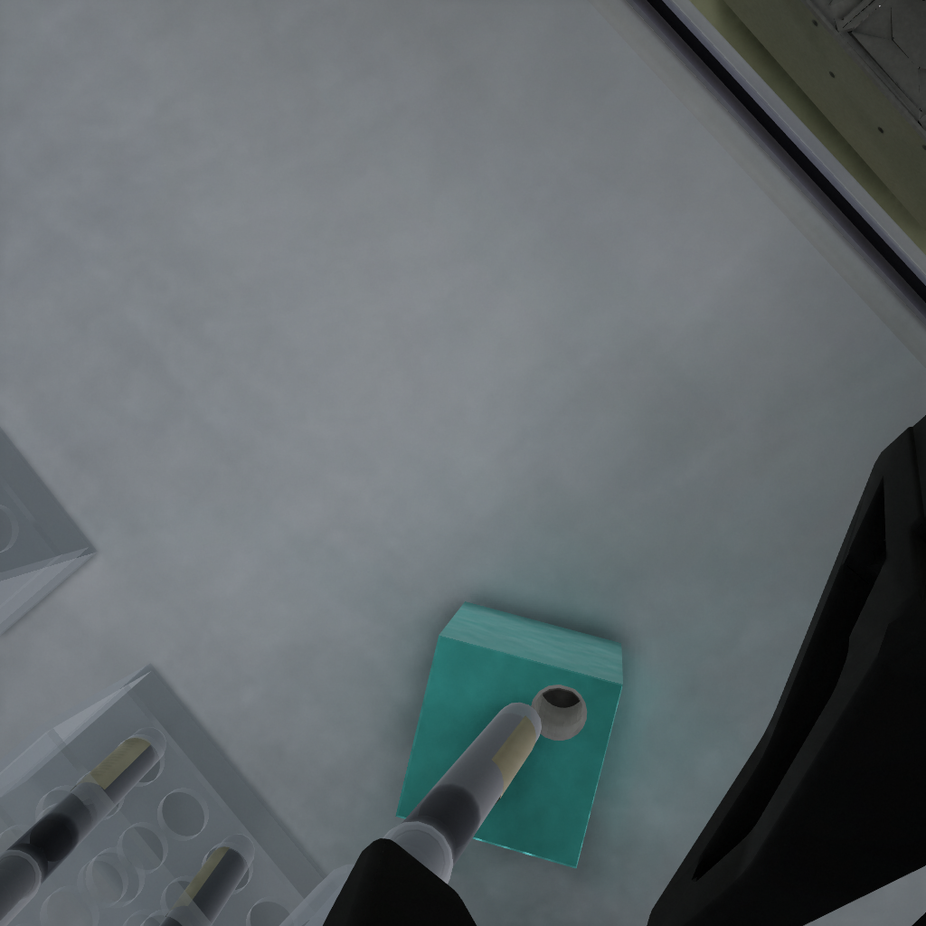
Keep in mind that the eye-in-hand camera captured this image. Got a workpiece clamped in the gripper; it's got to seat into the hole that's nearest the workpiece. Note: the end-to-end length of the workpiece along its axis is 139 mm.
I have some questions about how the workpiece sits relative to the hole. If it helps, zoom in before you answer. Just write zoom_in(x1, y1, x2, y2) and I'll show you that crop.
zoom_in(420, 580, 610, 770)
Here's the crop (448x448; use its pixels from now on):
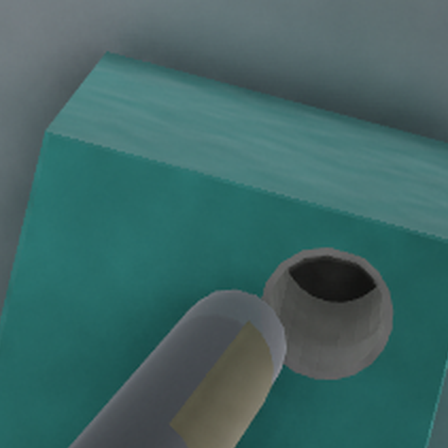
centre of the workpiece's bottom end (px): (238, 336)
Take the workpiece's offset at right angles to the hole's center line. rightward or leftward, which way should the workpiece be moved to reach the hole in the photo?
rightward
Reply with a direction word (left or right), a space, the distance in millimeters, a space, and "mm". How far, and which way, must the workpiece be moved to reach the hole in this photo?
right 7.1 mm
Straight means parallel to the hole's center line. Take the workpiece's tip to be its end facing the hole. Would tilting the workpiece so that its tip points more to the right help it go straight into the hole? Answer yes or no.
no
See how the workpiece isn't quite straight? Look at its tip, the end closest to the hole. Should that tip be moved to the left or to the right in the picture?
Left
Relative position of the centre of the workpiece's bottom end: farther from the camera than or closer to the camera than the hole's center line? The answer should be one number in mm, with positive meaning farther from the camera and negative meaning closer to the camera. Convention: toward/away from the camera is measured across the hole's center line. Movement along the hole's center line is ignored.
+3.4
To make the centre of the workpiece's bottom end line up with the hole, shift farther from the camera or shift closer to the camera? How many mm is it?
3.4 mm closer
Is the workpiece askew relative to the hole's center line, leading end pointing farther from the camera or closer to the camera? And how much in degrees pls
1° farther
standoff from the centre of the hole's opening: 2.6 mm
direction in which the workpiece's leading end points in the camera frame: [0.23, -0.01, 0.97]
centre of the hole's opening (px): (325, 312)
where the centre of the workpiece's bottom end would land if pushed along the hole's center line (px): (241, 328)
